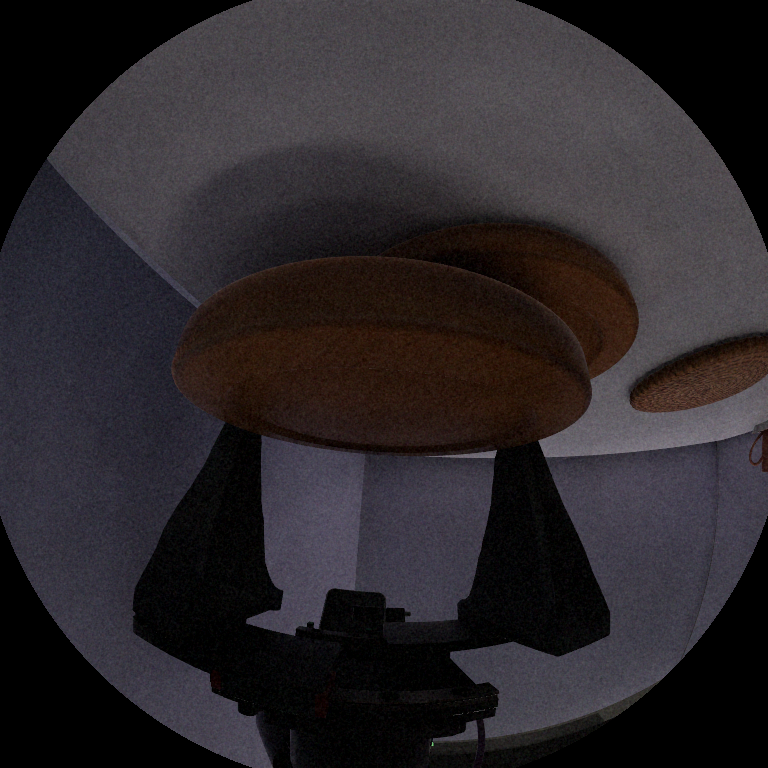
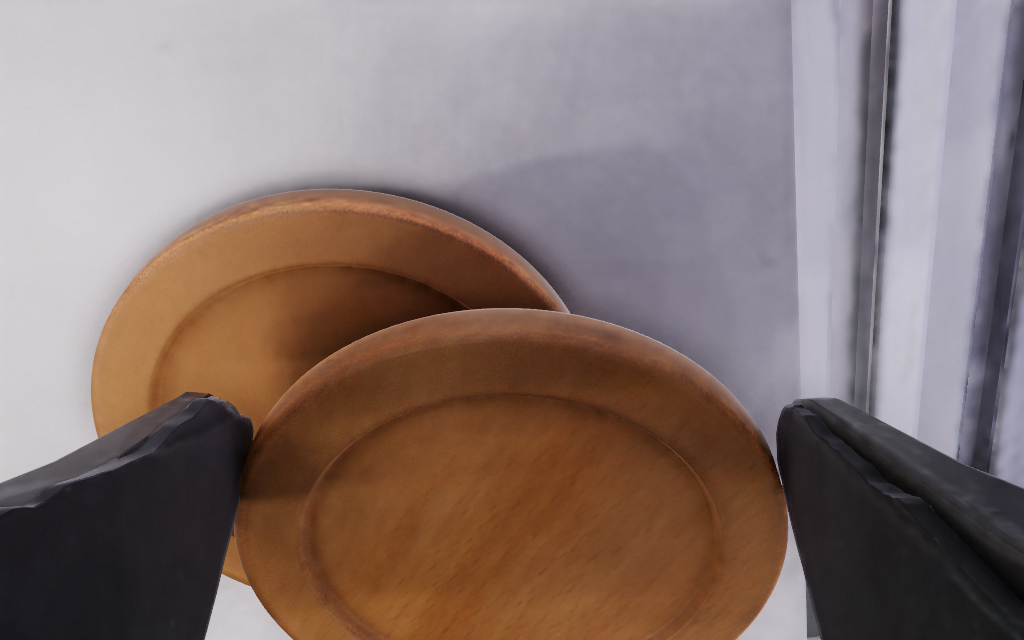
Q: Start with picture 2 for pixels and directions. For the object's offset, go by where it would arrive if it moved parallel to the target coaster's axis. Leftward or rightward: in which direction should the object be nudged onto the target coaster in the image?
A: Leftward
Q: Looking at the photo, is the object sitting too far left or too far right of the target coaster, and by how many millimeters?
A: Too far right, 30.1 mm
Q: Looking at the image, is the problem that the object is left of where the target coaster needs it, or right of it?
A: It's right of it.
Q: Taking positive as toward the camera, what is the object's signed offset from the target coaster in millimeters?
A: -3.5 mm
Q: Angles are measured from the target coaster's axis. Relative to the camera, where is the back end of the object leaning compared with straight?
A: Away from the camera
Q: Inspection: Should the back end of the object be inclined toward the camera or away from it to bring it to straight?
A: The back end should be inclined 3.5° toward the camera.
